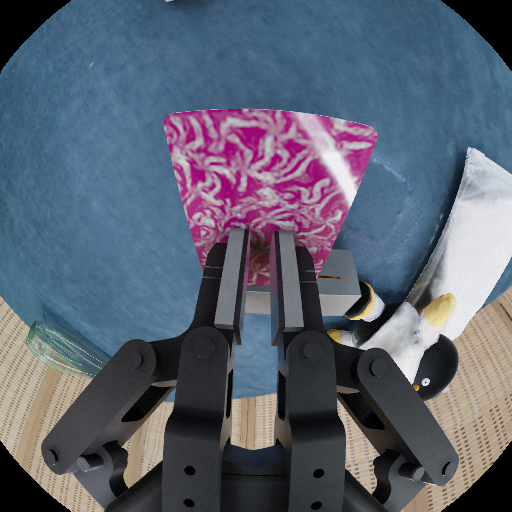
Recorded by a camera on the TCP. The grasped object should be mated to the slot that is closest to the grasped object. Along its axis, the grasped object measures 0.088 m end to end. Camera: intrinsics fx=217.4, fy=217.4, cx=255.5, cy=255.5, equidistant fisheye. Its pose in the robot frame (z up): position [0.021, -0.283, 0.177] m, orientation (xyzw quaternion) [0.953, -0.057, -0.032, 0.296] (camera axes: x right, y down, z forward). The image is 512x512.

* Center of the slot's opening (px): (301, 275)
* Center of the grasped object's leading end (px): (259, 285)
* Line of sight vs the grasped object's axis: 28°
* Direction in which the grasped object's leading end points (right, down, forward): [-0.03, 0.58, 0.81]
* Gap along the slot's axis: 23 mm
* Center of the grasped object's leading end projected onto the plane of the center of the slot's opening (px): (257, 303)
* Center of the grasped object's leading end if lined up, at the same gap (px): (308, 255)
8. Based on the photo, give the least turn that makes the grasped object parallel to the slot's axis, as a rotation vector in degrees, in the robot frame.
[-1, 0, 1]
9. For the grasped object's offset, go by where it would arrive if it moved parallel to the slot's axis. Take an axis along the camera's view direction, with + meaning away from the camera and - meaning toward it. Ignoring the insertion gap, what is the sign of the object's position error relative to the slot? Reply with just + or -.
-
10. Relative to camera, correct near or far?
Far
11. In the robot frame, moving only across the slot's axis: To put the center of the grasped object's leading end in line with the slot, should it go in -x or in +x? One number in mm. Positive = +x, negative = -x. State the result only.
30
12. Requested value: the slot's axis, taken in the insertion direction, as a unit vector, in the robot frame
[-0.15, -0.93, -0.33]
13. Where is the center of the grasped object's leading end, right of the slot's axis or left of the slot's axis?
Left
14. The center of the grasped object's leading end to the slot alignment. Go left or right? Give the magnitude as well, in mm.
Right, 23 mm
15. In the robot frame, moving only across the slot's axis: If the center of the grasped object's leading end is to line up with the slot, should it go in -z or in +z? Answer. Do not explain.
-z
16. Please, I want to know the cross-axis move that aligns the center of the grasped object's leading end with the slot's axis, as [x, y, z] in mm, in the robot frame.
[30.0, 2.3, -20.2]
